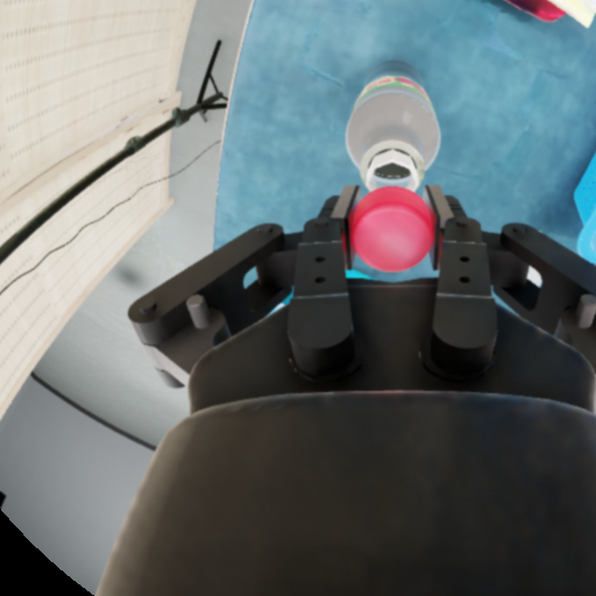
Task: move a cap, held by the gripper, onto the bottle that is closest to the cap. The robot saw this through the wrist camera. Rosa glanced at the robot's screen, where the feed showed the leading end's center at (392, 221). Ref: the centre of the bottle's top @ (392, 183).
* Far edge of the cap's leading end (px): (391, 254)
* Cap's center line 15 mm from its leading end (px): (392, 240)
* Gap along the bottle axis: 31.9 mm
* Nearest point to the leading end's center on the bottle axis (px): (391, 220)
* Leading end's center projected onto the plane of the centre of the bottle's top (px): (392, 184)
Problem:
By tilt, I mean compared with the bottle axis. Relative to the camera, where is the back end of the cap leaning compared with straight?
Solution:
Toward the camera
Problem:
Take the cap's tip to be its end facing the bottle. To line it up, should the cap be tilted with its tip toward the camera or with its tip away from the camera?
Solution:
Tilt it 7° with its tip toward the camera.
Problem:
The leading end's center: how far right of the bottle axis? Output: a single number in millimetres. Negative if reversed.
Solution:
+0.3
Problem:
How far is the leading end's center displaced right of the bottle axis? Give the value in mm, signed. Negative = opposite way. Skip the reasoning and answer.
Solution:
+0.3
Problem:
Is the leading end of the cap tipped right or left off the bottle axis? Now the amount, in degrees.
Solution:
0°
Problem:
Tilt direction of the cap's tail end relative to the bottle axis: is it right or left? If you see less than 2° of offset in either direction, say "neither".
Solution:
neither
